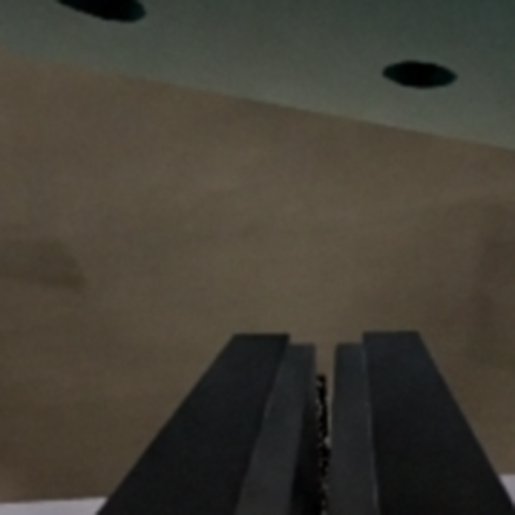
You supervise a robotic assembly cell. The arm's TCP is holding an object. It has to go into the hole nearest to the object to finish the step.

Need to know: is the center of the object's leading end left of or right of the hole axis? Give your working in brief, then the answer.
Leading end at [321, 374], hole at [419, 75]
Gap along the axis ≈ 30.3 mm
Pushed straight in, it lands at [345, 66]
Its miss has a component of 74.4 px left
Scale that way ≈ 10.21 px/mm
Offset = 74.4 / 10.21 = 7.3 mm
So: left

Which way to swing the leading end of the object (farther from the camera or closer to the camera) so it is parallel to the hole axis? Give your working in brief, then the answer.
If it were straight, the object would be seen about 101° from end-on
It's seen about 115° from end-on
Its rear end leans 115 - 101 = 14° farther from the camera, so its leading end points closer to the camera
So: farther

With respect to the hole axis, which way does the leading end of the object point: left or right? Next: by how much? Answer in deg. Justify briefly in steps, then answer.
Leading end at [321, 374]
10 mm back along its center line: [324, 448]
If it were straight, that would be at [315, 457]
The difference has a component of 7.4 px right
At about 8.23 px/mm, that's 7.4 / 8.23 = 0.9 mm
Its rear end leans asin(0.9 / 10) = 5° that way, so its leading end points left
So: left, 5 deg
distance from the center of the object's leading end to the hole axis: 7.3 mm
